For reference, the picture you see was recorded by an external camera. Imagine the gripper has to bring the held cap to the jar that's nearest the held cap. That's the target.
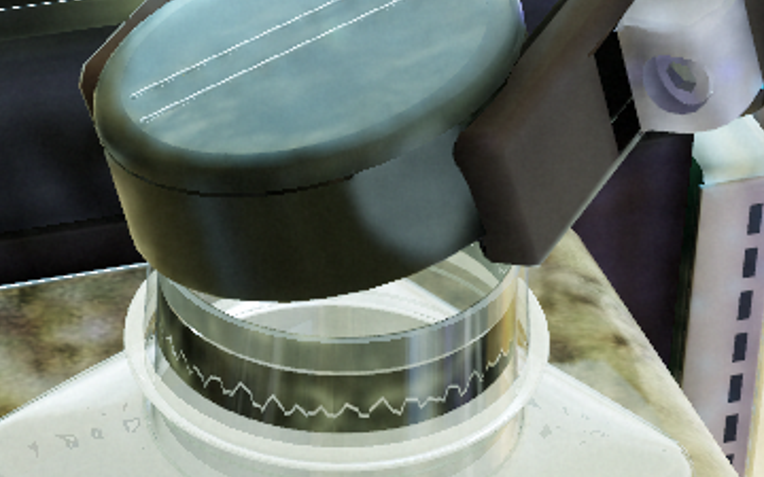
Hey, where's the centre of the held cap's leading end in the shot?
(338, 175)
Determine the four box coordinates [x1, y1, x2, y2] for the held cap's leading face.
[130, 59, 549, 305]
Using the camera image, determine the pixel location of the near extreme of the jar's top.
(335, 344)
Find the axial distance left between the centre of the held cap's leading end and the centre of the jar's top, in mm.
9
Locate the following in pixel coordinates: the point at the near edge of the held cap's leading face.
(334, 299)
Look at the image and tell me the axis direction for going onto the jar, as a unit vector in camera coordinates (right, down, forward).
[0.02, 0.83, 0.56]
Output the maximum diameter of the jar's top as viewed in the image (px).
380
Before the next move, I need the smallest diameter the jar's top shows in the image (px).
213
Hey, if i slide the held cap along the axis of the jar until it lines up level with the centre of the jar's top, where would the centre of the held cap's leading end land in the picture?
(336, 231)
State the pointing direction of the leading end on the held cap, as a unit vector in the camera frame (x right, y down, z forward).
[0.26, 0.81, 0.52]
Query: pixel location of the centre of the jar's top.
(338, 231)
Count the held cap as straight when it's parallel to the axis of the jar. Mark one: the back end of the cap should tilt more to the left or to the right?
right
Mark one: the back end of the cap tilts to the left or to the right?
left
